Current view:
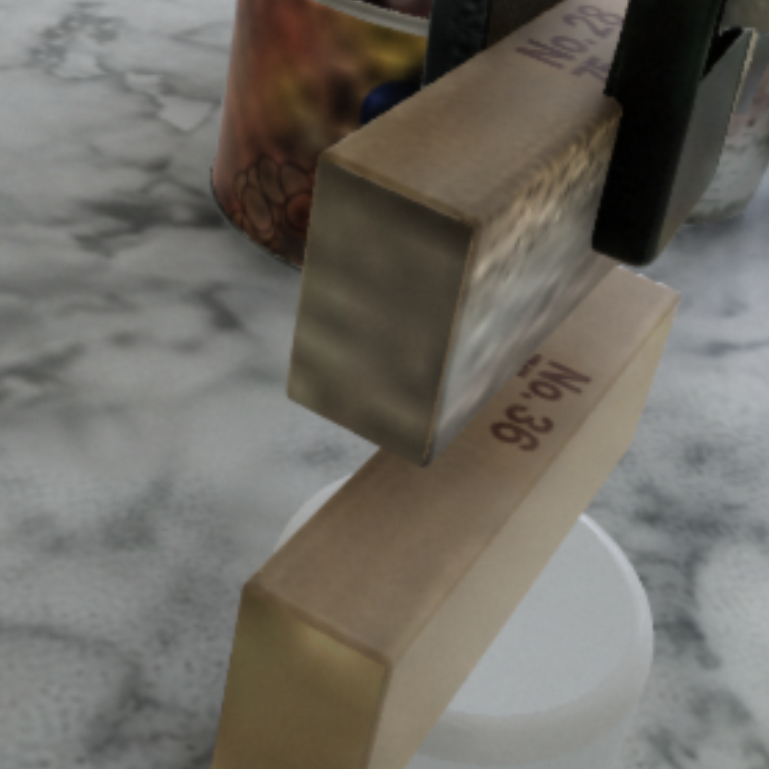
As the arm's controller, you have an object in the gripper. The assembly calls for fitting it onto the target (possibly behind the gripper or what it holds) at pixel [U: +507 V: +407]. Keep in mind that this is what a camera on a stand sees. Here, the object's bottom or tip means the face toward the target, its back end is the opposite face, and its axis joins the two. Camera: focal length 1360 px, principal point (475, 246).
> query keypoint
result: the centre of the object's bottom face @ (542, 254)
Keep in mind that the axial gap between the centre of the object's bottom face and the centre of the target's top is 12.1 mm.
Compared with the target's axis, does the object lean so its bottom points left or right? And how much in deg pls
right, 1°

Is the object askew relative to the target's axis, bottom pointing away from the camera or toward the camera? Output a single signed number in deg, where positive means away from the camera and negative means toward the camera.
3

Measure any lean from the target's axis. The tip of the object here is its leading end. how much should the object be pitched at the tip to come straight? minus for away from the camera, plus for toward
+3°

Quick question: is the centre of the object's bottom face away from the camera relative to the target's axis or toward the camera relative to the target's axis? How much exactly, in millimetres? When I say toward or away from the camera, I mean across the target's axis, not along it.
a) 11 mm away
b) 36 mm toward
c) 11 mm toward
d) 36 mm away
a

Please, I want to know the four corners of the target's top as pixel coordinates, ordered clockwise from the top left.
(231, 582), (578, 243), (689, 291), (392, 671)

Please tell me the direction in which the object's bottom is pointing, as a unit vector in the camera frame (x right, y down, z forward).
[-0.18, 0.82, 0.54]

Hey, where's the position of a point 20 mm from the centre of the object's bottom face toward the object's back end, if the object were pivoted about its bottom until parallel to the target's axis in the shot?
(589, 84)

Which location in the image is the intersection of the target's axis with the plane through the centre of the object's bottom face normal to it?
(534, 310)

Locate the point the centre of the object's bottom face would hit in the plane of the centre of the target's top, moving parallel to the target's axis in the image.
(516, 347)
